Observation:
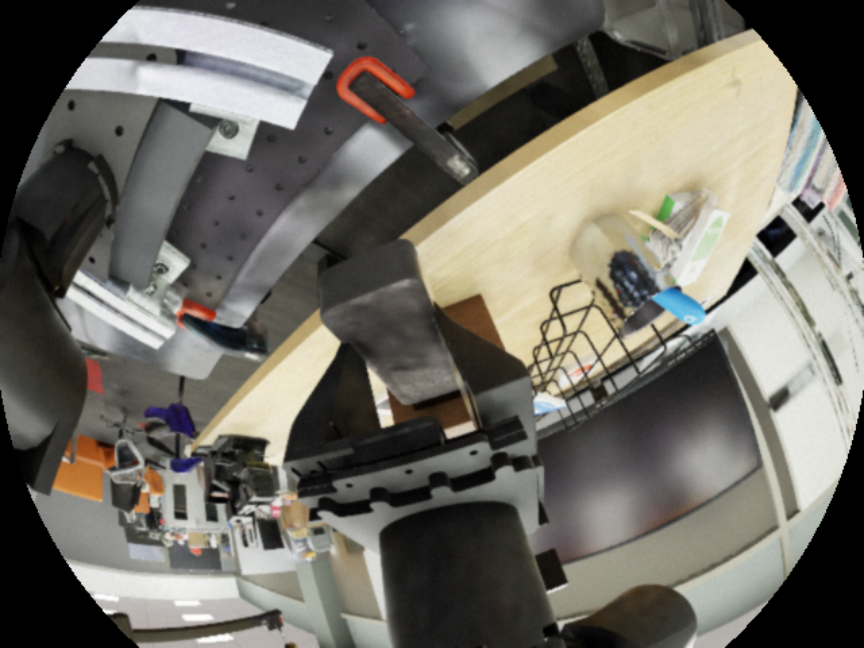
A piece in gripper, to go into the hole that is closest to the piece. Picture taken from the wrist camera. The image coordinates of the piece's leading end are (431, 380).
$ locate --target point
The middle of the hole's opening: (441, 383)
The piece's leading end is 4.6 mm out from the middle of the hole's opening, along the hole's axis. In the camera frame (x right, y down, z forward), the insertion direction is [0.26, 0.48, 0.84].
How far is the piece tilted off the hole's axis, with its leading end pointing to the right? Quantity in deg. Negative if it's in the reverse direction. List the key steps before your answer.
Leading end at (431, 380)
50 mm back along its center line: (412, 351)
If it were straight, that would be at (411, 356)
The difference has a component of 1.4 px to the right
At about 1.47 px/mm, that's 1.4 / 1.47 = 1.0 mm
Its tail end leans asin(1.0 / 50) = 1° that way, so its leading end points to the left
=> -1

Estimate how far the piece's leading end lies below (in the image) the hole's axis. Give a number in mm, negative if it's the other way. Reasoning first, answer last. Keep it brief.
Leading end at (431, 380), hole at (441, 383)
Gap along the axis ≈ 4.6 mm
Pushed straight in, it lands at (433, 382)
Its miss has a component of 2.1 px toward the top of the picture
Scale that way ≈ 1.18 px/mm
Offset = 2.1 / 1.18 = 1.8 mm
=> -1.8

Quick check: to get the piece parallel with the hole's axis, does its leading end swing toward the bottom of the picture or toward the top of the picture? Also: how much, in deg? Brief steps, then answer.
Leading end at (431, 380)
50 mm back along its center line: (412, 351)
If it were straight, that would be at (411, 356)
The difference has a component of 4.9 px toward the top of the picture
At about 1.41 px/mm, that's 4.9 / 1.41 = 3.5 mm
Its tail end leans asin(3.5 / 50) = 4° that way, so its leading end points toward the bottom of the picture
=> up, 4 degrees

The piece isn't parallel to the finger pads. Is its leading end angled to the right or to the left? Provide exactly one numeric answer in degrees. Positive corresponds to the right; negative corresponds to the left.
2

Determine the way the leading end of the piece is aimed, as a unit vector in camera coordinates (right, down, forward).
[0.24, 0.54, 0.81]

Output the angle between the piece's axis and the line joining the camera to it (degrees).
27 degrees
